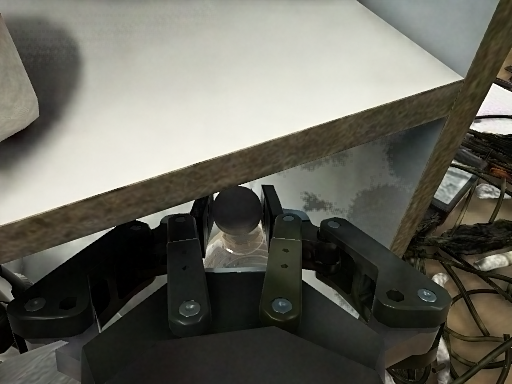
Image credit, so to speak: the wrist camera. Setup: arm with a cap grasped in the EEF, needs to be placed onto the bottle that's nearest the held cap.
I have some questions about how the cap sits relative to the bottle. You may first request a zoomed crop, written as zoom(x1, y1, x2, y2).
zoom(190, 180, 290, 280)
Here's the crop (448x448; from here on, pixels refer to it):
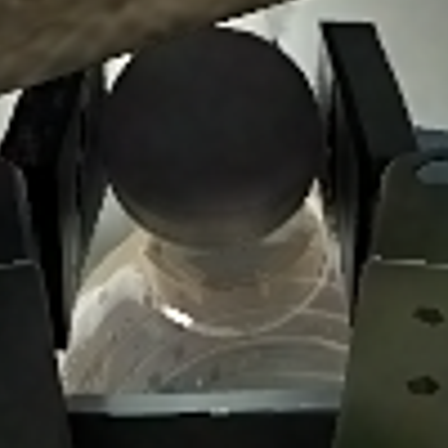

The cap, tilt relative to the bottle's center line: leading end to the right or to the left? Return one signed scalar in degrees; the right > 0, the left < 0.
-3

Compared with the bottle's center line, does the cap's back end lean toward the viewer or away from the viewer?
Toward

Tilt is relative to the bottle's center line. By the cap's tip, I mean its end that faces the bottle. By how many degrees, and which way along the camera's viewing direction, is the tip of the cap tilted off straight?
14° away from the camera

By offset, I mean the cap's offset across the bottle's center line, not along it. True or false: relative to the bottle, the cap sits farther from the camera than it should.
True

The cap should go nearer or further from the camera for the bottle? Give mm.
Nearer, 2.8 mm.

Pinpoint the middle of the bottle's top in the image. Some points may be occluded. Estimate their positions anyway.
(227, 211)

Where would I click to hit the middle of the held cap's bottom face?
(212, 150)

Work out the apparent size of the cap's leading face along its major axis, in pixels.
216

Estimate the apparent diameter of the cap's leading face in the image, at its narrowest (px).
199

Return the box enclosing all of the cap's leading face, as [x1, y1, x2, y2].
[103, 53, 320, 253]

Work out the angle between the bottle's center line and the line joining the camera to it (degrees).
34

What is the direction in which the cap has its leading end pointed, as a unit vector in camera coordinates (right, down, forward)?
[-0.03, 0.43, 0.90]

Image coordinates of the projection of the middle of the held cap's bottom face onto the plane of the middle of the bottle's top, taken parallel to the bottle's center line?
(220, 194)

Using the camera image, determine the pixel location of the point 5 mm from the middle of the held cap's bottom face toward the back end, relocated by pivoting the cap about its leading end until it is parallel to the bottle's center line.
(207, 126)
